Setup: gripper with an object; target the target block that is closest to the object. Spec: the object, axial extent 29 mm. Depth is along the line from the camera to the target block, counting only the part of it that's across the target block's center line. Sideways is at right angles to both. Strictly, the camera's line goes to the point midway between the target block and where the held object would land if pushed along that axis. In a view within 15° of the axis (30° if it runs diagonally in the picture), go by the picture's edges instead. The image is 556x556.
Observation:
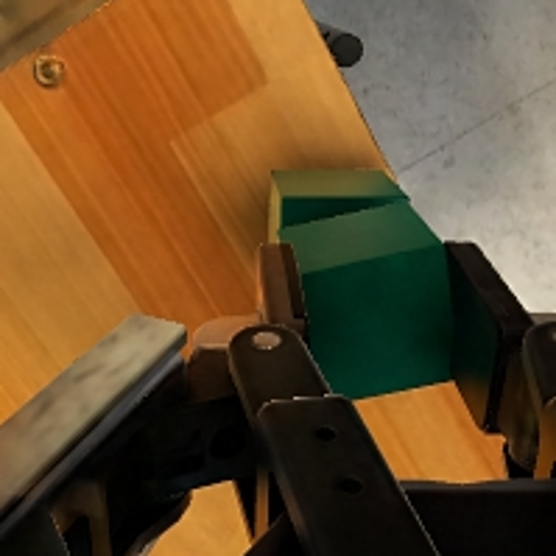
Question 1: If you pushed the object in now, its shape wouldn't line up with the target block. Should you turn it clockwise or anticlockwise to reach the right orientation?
Turn it clockwise.

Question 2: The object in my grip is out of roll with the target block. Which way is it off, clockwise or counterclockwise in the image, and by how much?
Counterclockwise, by 13.1°.

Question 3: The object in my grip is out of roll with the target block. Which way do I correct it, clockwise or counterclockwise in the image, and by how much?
Clockwise, by 13.1°.

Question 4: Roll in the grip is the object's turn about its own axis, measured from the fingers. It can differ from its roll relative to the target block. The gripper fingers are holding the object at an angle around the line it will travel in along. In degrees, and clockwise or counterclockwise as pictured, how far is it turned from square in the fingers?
11.7 degrees, counterclockwise

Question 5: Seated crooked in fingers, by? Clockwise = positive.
-11.7°

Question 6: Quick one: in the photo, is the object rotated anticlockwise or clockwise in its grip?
It's rotated anticlockwise in its grip.

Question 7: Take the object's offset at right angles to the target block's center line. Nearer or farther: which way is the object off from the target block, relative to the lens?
Farther
